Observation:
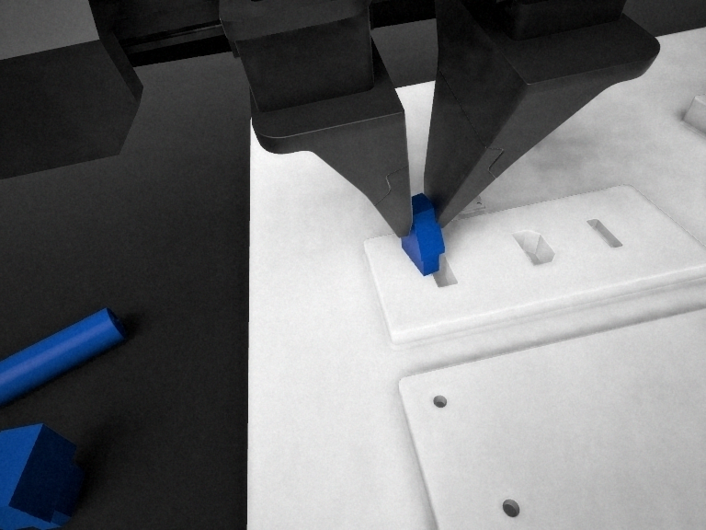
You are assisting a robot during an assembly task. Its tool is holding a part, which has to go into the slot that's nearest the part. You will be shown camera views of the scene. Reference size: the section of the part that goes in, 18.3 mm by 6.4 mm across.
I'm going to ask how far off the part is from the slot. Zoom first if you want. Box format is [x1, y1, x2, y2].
[370, 170, 520, 320]
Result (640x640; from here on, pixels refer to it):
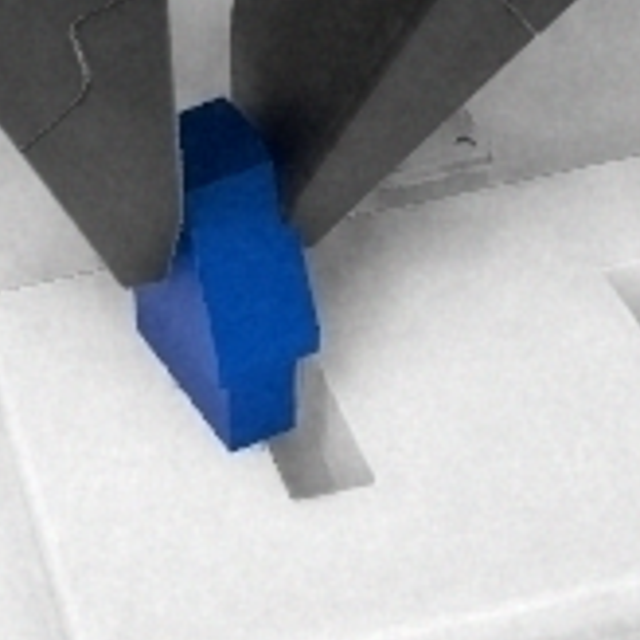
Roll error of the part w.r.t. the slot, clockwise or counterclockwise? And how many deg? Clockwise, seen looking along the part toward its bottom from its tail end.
11.7 degrees counterclockwise
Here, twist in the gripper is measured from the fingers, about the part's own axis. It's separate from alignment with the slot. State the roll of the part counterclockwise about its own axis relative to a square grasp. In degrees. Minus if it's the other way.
12.1
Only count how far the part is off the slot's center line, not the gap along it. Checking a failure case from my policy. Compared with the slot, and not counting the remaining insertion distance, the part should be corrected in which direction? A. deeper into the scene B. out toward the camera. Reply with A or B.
B
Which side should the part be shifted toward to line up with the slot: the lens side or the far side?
the lens side
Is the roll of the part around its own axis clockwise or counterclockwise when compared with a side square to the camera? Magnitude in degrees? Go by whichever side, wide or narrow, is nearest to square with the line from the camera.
26.5 degrees counterclockwise
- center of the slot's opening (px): x=297, y=411
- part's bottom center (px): x=213, y=376
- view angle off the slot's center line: 44.4 degrees
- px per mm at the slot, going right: 11.5
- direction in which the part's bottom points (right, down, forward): [0.14, 0.70, 0.70]
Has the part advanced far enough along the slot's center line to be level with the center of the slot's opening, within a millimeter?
yes
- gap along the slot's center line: 0.5 mm
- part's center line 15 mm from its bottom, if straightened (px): x=211, y=249
